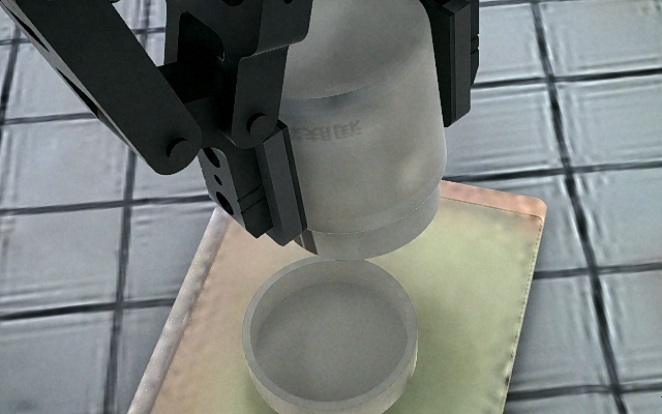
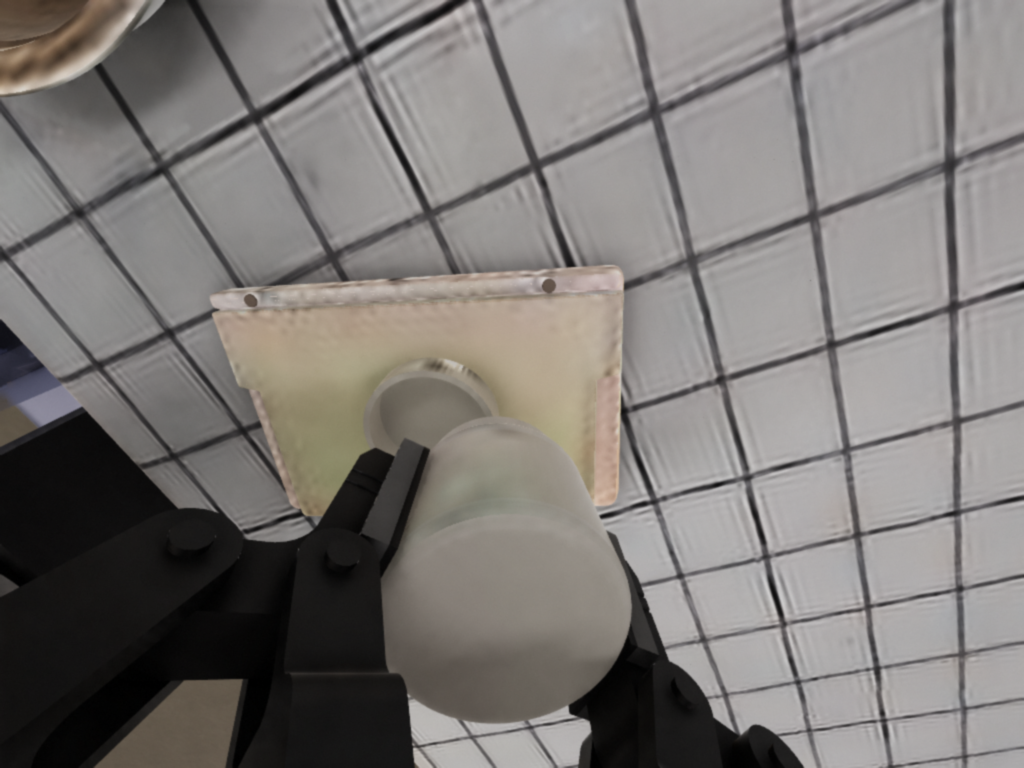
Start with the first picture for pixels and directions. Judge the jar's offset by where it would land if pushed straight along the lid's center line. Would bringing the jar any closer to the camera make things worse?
No
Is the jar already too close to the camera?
No
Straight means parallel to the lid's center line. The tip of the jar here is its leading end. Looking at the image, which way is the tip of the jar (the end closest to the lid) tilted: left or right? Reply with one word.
right
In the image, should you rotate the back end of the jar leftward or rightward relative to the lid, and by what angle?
Rightward, 5°
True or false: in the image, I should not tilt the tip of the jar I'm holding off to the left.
False
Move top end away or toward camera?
toward
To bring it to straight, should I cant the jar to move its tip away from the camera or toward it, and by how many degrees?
Tip away from the camera, 10°
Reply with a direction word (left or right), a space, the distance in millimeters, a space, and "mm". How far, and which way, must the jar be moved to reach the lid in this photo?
left 11.6 mm
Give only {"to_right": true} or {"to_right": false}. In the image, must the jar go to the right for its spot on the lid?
{"to_right": false}
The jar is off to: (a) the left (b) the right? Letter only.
b
